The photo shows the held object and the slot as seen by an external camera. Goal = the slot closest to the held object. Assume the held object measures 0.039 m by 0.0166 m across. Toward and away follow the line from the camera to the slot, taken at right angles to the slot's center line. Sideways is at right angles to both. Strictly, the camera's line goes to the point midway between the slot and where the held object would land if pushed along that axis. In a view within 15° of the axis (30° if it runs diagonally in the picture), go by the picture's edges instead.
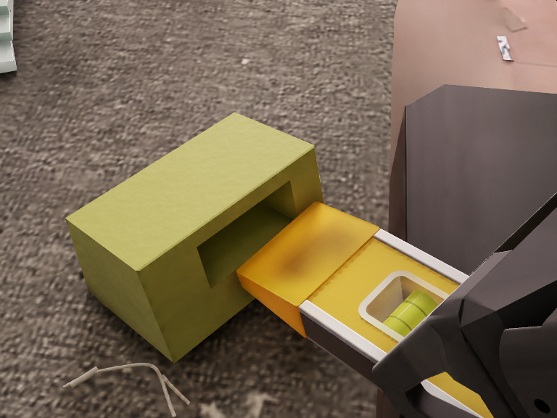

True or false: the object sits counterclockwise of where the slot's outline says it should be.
True.
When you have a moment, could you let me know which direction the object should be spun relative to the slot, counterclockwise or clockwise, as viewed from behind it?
Clockwise
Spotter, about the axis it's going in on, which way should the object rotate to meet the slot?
Clockwise
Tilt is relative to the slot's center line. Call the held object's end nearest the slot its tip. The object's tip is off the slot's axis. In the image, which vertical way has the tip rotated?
Up
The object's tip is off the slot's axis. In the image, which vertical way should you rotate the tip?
Down
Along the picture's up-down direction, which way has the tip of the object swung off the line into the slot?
Upward
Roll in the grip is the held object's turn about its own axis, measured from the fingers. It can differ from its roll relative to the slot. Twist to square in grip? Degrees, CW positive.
+6°
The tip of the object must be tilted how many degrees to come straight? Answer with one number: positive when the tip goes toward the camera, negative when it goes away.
-3°
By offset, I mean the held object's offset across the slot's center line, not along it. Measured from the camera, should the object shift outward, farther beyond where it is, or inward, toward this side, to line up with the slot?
Inward
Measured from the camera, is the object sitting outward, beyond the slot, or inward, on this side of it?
Outward
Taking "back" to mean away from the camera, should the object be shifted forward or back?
forward
